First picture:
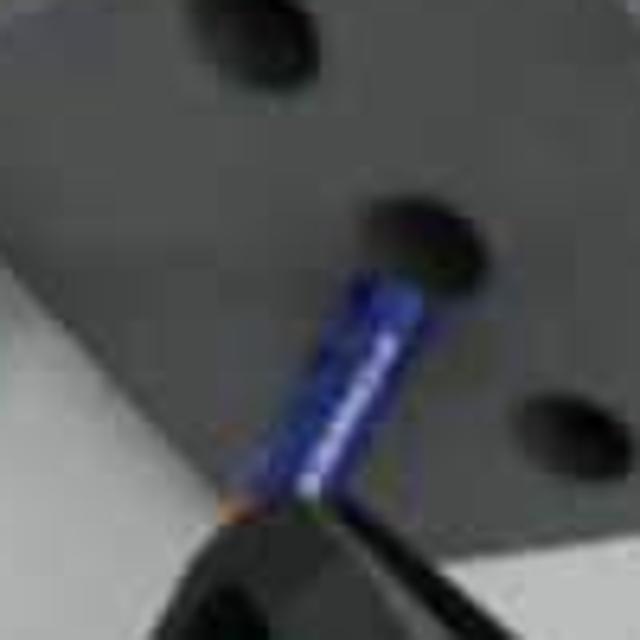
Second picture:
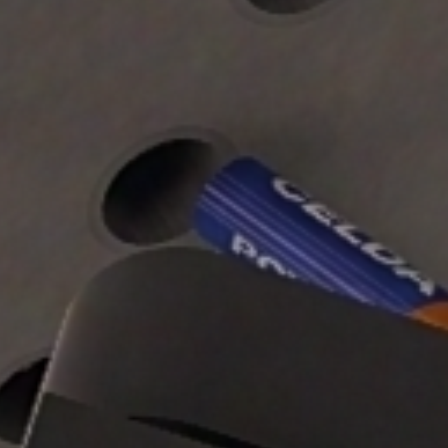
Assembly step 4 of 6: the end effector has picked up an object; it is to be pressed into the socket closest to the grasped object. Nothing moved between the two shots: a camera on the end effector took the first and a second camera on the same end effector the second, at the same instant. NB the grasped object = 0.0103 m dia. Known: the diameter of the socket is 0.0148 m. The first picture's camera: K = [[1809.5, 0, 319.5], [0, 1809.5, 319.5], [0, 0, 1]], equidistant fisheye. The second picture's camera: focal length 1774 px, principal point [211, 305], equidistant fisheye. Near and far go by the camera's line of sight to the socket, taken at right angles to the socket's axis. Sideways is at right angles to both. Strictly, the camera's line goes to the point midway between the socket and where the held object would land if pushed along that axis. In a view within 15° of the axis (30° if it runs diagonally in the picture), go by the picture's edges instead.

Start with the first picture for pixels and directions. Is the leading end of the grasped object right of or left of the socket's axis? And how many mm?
0.0 mm

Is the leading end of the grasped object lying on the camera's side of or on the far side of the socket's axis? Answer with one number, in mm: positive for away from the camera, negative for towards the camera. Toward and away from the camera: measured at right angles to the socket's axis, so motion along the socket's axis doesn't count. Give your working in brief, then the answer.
The first picture: leading end at [399, 295], socket at [425, 249]
The second picture: leading end at [223, 195], socket at [165, 193]
Let g be the gap along the axis, d the offset away from the first picture's camera, and s the offset to the right in the first picture
s ≈ 0.0 mm
In the first picture it looks 5.9 mm out along the axis: 0.76 g + 0.65 d = 5.9
In the second picture it looks 5.2 mm across the axis (right is positive): 0.94 d + 0.33 s = 5.2
Solving: g = 3.0 mm, d = 5.5 mm
=> 5.5

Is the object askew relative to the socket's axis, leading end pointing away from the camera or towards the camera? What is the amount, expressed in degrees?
19 deg towards

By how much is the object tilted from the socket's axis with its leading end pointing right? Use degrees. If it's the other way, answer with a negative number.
0

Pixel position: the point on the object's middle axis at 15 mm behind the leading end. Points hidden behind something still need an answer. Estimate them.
[336, 408]

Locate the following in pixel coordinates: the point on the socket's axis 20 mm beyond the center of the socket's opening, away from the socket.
[354, 377]

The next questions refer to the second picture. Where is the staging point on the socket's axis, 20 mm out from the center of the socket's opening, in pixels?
[243, 317]

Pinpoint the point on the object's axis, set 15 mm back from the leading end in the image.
[324, 266]

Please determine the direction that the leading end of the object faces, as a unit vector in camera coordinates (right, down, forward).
[-0.69, -0.52, 0.51]

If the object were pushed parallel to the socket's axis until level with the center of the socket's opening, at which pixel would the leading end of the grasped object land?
[212, 177]

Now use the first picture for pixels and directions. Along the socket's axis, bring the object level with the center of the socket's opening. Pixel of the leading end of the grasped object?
[409, 277]

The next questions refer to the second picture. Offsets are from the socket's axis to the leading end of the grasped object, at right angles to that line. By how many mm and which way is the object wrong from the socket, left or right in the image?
5.2 mm right
